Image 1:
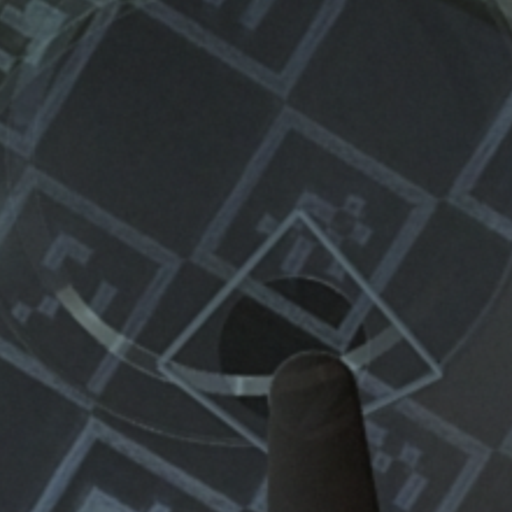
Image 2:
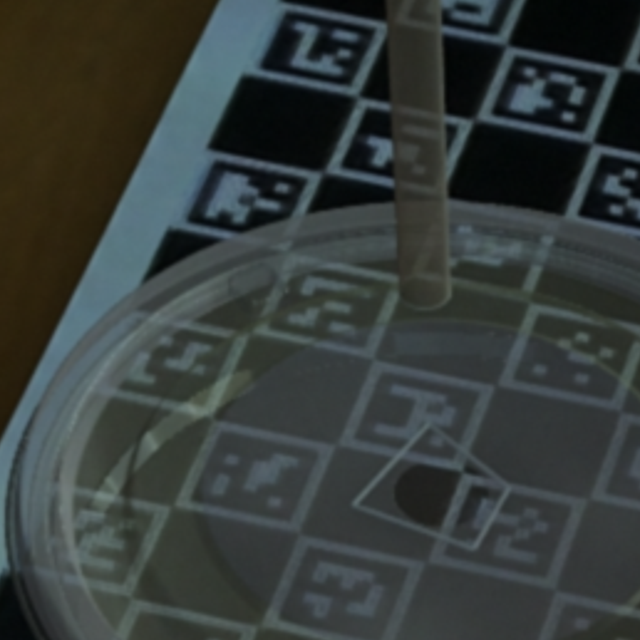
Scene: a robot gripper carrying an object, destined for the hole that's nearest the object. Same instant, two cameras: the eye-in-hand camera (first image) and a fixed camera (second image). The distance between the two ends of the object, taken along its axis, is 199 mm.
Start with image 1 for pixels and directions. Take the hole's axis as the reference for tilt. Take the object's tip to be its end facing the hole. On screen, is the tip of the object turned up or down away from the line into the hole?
down

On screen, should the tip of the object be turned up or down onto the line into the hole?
up

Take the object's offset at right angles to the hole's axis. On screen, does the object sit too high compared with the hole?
Yes
